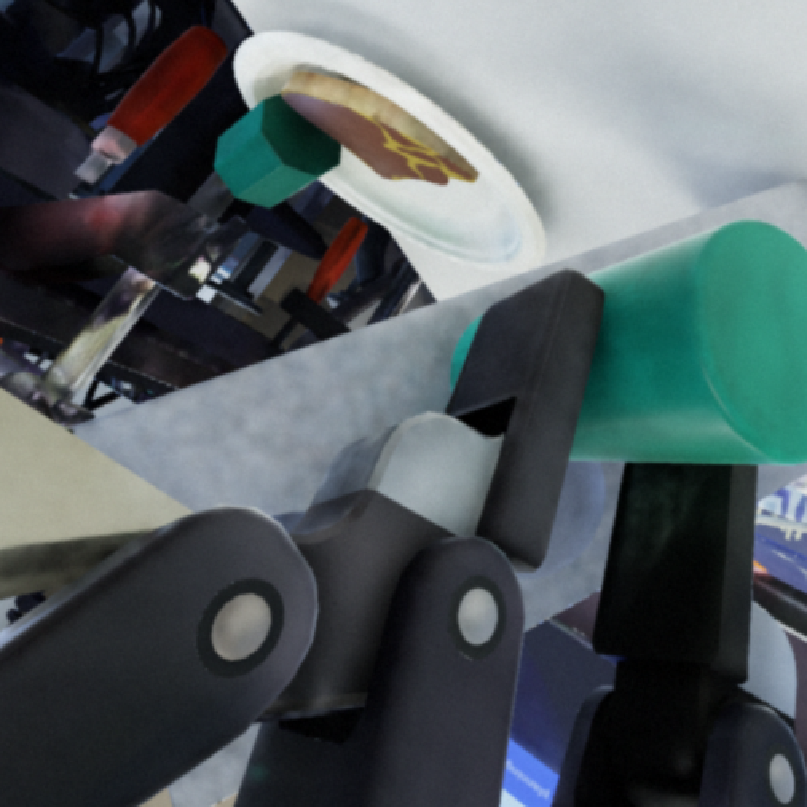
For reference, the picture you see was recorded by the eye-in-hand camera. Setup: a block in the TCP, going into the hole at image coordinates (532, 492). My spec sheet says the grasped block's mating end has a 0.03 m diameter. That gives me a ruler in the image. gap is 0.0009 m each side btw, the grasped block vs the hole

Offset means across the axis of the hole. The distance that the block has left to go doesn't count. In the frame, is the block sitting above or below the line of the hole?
Above
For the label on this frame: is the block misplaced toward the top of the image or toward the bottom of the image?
Top
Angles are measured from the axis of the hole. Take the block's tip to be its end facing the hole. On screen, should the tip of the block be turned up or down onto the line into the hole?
up
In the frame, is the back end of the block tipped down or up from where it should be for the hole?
up
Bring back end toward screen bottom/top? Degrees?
Toward screen bottom, 7°
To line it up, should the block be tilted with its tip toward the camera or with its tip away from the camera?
Tilt it 15° with its tip away from the camera.
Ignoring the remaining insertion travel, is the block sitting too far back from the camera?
No.
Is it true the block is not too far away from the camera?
Yes
